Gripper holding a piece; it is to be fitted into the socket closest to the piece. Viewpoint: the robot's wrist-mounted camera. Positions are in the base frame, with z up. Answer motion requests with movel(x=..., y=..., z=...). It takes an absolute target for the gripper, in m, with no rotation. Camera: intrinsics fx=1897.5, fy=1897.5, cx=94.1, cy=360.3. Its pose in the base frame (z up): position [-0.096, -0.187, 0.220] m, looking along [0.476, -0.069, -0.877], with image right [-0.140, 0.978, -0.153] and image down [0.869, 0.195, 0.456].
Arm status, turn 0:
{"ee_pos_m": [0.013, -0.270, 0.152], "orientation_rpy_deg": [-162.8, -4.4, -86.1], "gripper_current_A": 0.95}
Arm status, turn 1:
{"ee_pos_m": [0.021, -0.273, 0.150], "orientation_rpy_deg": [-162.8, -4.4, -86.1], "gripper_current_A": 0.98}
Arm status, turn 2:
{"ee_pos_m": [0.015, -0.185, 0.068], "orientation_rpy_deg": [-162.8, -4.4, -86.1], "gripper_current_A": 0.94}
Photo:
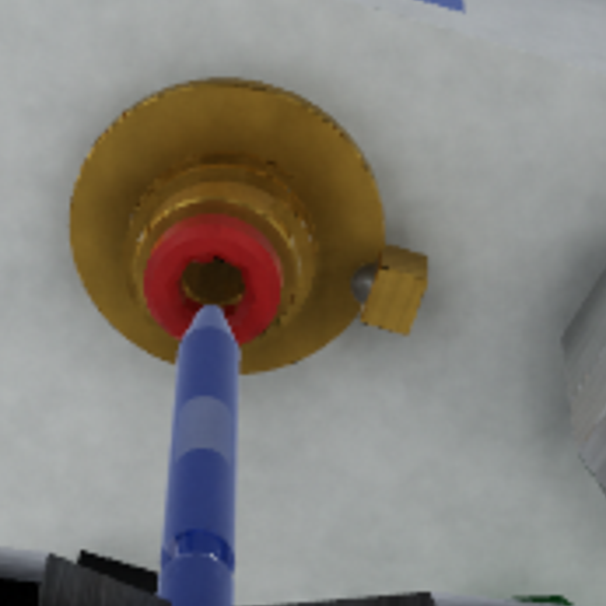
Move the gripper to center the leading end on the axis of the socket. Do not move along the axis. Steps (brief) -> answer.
Now at [0.015, -0.185, 0.068]
Move by [-0.002, -0.001, 0.000]
x: 0.015 - 0.002 = 0.013
y: -0.185 - 0.001 = -0.186
z: 0.068 + 0.000 = 0.068
So: movel(x=0.013, y=-0.186, z=0.068)
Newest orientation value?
[-162.8, -4.4, -86.1]
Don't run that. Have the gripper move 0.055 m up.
movel(x=0.015, y=-0.185, z=0.123)
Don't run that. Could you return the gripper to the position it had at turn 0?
movel(x=0.013, y=-0.270, z=0.152)
